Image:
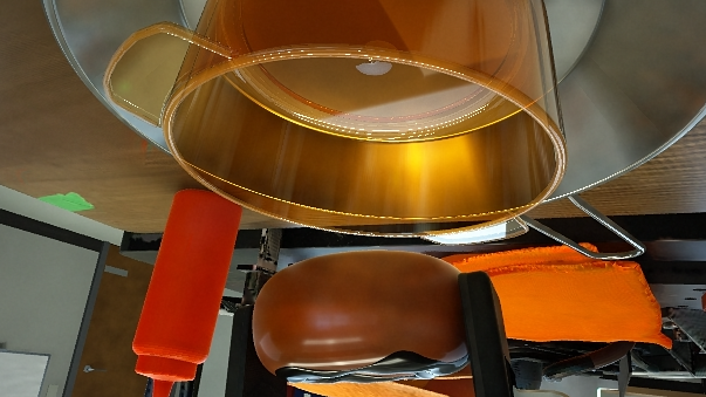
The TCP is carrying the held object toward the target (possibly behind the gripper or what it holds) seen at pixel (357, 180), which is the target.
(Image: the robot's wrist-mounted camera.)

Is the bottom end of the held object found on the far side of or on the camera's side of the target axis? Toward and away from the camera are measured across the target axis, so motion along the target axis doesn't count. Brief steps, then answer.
Leading end at x=366, y=273, target at x=357, y=180
Gap along the axis ≈ 15.5 mm
Pushed straight in, it lands at x=372, y=221
Its miss has a component of 38.8 px away from the camera
Scale that way ≈ 1.41 px/mm
Offset = 38.8 / 1.41 = 27.5 mm
Answer: far side

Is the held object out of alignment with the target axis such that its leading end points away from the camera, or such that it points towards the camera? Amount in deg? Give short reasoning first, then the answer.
If it were straight, the held object would be seen about 78° from end-on
It's seen about 73° from end-on
Its rear end leans 78 - 73 = 5° towards the camera, so its leading end points away from the camera
Answer: away, 5°

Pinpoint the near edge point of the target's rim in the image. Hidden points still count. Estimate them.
x=363, y=59

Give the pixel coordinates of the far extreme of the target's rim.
x=354, y=233
